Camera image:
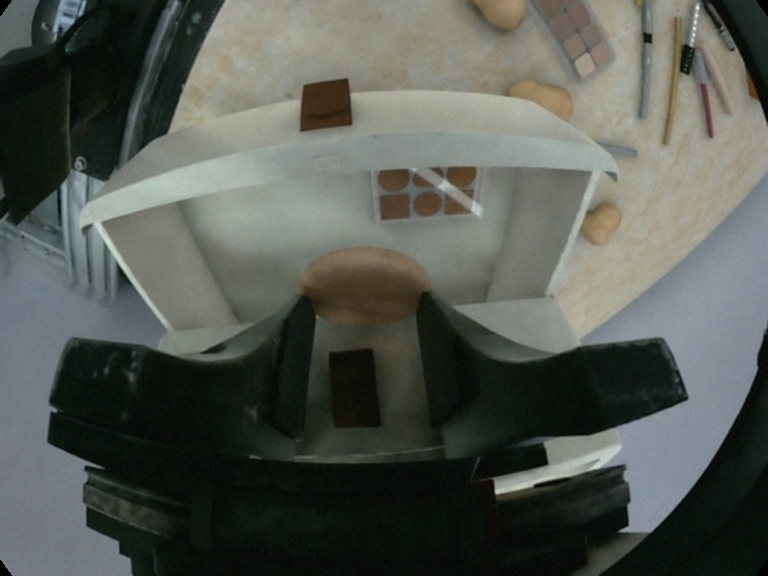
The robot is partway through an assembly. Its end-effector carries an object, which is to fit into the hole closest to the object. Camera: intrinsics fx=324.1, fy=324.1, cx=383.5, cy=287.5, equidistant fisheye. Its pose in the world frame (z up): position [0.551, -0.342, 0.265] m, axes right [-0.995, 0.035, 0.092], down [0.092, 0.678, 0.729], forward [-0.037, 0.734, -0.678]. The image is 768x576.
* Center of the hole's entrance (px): (342, 258)
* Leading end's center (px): (365, 283)
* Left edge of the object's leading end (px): (302, 284)
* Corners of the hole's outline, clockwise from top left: (100, 221), (593, 171), (544, 295), (172, 329)
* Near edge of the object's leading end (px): (365, 243)
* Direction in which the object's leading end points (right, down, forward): [-0.04, -0.86, 0.51]
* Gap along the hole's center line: 10.6 mm
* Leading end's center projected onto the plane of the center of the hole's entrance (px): (364, 267)
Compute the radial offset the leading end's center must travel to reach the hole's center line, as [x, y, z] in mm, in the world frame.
[9.4, -7.2, 0.0]
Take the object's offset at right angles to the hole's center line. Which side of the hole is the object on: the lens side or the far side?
the far side
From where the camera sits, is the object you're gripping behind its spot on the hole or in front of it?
Behind
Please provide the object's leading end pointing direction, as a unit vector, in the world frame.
[-0.06, -0.21, -0.98]
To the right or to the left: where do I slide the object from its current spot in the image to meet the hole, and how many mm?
To the left, 9.9 mm
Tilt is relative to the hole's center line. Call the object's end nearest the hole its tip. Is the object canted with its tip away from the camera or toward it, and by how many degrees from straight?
Tip toward the camera, 12°
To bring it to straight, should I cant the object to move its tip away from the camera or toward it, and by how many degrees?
Tip away from the camera, 12°
